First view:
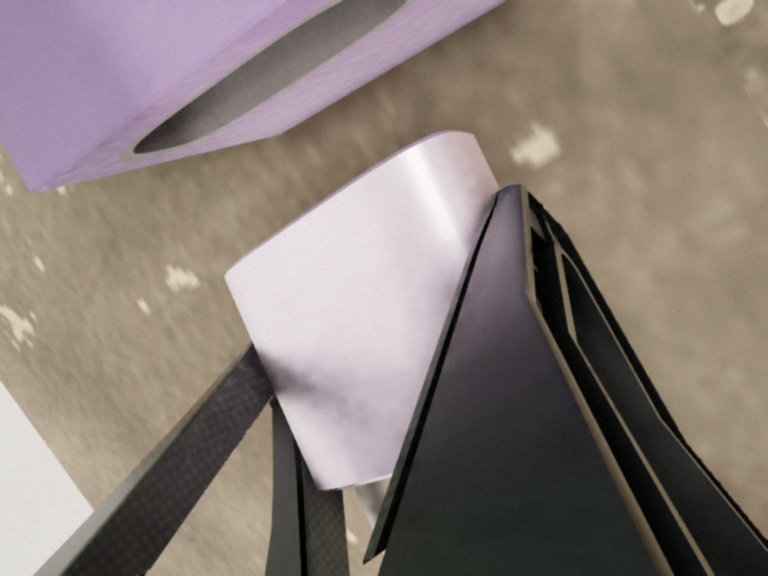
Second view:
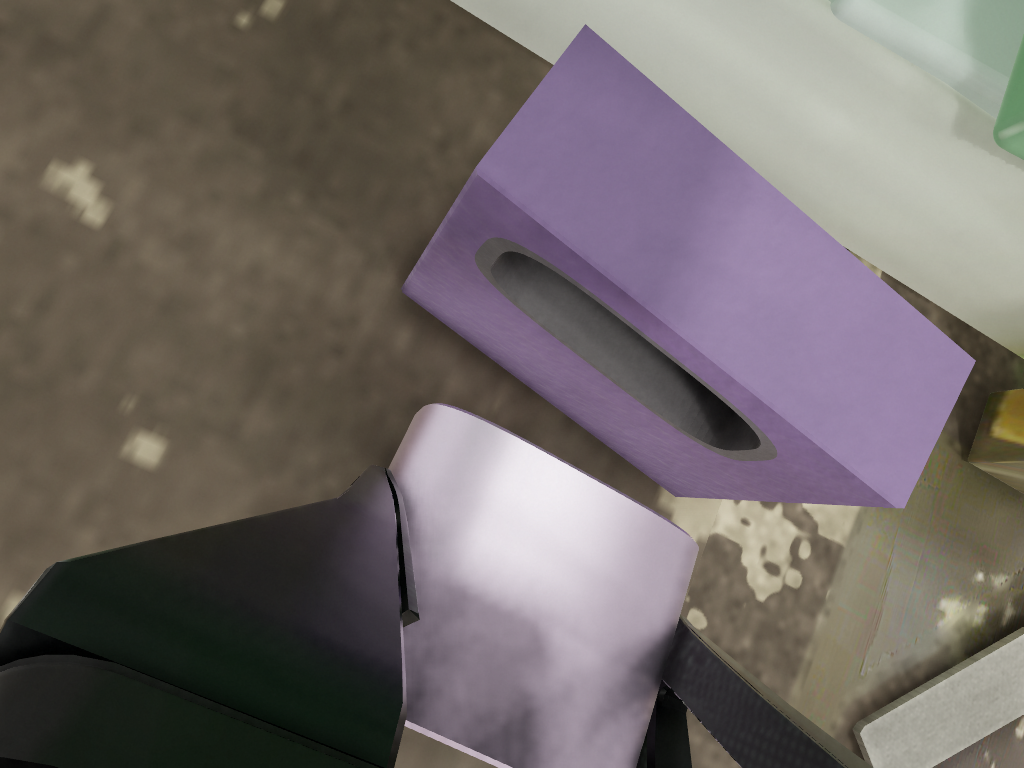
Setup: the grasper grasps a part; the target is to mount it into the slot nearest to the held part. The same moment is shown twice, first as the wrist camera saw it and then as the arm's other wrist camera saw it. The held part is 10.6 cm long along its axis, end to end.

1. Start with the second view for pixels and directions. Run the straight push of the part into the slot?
Not yet. Tilt the part's tail end 10° left and 9° away from the camera, pivoting on its leading end. Move the part 1.8 mm left and 1.9 mm toward the camera. Then slide it straight in.
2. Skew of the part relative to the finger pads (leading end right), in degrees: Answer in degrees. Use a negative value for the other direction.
1
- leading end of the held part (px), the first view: (334,206)
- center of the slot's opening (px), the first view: (259,82)
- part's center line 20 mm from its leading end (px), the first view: (382,310)
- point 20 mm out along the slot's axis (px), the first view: (311,192)
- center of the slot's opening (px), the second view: (623,357)
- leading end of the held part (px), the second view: (560,476)
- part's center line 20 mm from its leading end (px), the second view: (517,587)
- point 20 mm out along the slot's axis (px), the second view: (564,450)
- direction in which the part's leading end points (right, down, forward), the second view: [0.37, -0.83, 0.42]
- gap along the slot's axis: 23.8 mm
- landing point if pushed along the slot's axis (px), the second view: (630,366)
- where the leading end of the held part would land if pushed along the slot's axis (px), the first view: (273,75)
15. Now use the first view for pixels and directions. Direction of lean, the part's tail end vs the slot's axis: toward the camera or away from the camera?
toward
